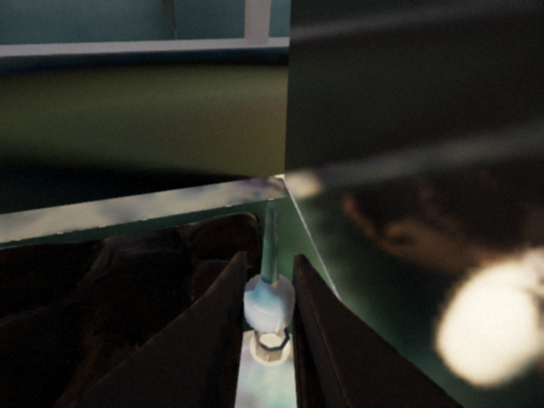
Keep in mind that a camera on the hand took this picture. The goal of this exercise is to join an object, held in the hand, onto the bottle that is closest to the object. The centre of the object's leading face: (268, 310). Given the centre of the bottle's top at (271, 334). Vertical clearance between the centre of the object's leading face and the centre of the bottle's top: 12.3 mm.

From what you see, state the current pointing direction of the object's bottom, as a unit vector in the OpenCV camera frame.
[-0.02, 0.73, 0.68]
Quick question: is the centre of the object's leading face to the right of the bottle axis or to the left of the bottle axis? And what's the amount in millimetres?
2.1 mm left
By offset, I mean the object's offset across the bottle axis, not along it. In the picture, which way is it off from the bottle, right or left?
left
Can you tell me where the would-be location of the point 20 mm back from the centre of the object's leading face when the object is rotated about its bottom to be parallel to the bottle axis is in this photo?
(274, 272)
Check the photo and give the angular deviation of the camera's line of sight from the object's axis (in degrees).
30
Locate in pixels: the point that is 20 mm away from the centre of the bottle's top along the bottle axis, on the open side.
(276, 302)
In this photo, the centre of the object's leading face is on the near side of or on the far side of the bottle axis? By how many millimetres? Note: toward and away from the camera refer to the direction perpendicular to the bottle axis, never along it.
1.5 mm to the far side
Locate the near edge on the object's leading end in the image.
(265, 334)
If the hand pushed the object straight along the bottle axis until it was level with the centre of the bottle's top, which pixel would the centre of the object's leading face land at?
(266, 329)
